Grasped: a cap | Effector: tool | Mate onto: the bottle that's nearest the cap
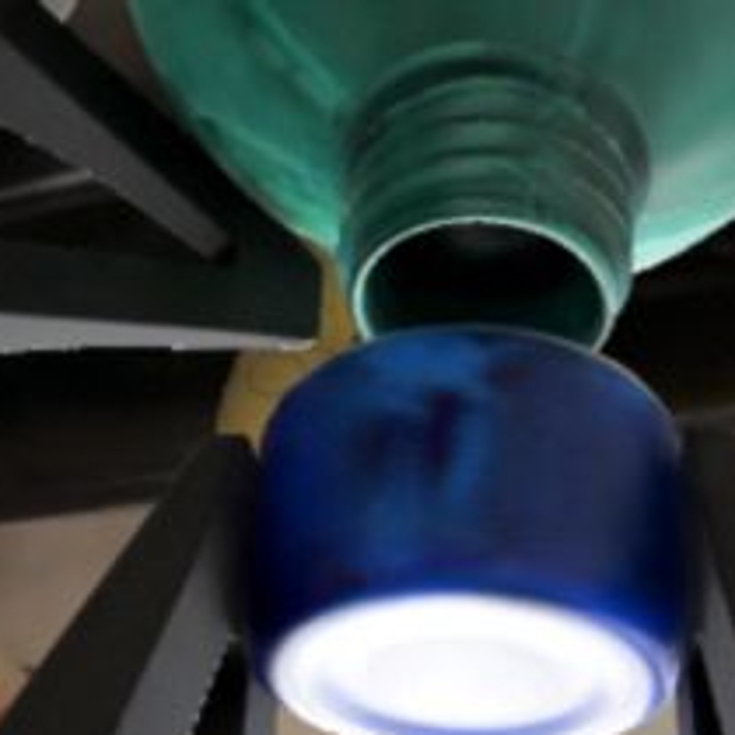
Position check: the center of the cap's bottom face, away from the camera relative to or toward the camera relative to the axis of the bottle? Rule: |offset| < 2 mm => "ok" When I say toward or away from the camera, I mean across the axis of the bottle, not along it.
Toward
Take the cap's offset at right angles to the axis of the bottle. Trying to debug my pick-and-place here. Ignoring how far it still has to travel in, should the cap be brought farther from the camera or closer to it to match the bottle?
Farther
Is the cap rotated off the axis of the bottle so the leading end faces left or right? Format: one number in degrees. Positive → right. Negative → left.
-1
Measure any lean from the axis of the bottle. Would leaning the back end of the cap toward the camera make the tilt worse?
Yes
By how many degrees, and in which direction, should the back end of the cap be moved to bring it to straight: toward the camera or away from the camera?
2°, away from the camera
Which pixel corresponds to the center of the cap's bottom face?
(470, 463)
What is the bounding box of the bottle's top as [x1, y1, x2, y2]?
[345, 211, 617, 396]
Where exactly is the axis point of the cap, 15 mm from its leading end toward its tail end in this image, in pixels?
(464, 623)
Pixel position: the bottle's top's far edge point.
(475, 396)
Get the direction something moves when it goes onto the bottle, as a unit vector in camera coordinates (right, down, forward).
[0.08, -0.85, 0.52]
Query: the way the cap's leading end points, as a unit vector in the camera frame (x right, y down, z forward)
[0.05, -0.83, 0.55]
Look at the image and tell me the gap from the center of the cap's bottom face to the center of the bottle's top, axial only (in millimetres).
23.1
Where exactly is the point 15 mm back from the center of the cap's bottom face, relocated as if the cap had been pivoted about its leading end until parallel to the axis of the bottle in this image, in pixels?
(459, 625)
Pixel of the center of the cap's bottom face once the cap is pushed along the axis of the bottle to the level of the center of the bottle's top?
(483, 261)
